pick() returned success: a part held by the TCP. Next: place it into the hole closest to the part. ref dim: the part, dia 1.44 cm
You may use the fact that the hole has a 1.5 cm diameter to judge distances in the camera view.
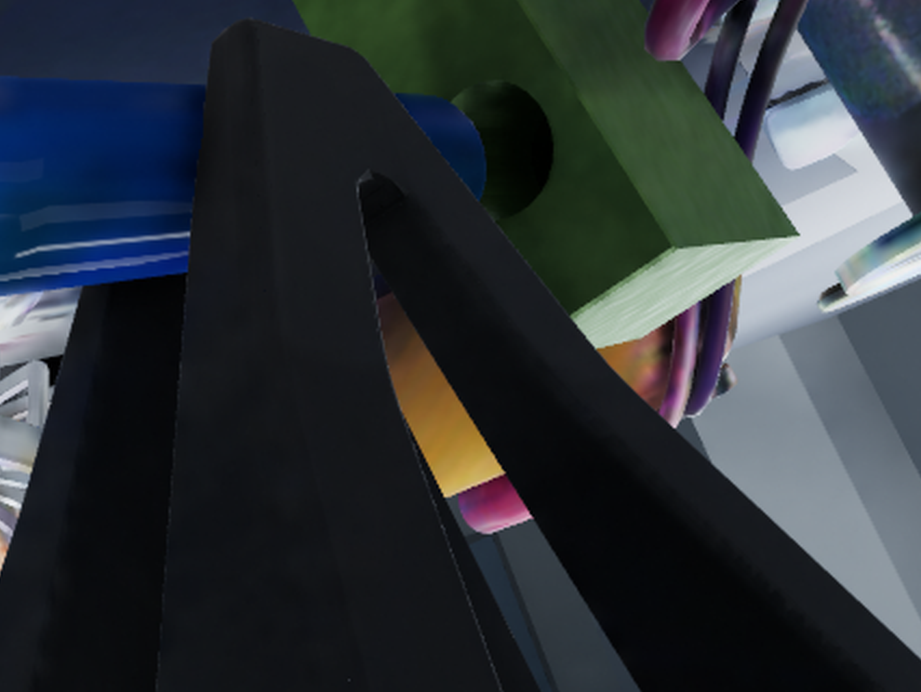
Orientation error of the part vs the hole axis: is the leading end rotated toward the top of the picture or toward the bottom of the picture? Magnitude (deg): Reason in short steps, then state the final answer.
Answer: Leading end at [432, 166]
30 mm back along its center line: [216, 176]
If it were straight, that would be at [219, 160]
The difference has a component of 15.9 px toward the bottom of the picture
At about 12.72 px/mm, that's 15.9 / 12.72 = 1.2 mm
Its back end leans asin(1.2 / 30) = 2° that way, so its leading end points toward the top of the picture
=> 2 degrees up
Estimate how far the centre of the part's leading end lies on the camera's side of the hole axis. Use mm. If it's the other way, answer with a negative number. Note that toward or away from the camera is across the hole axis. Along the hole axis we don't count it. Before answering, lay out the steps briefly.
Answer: Leading end at [432, 166], hole at [491, 149]
Gap along the axis ≈ 12.5 mm
Pushed straight in, it lands at [497, 168]
Its miss has a component of 7.0 px nearer to the camera
Scale that way ≈ 8.0 px/mm
Offset = 7.0 / 8.0 = 0.9 mm
=> 0.9
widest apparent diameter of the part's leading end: 141 px
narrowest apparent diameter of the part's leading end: 115 px
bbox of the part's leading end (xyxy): [376, 96, 492, 237]
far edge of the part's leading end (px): [376, 164]
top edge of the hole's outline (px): [493, 80]
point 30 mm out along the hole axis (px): [313, 140]
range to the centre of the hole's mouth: 12.7 cm
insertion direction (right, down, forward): [0.61, 0.07, 0.79]
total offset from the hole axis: 2.2 mm
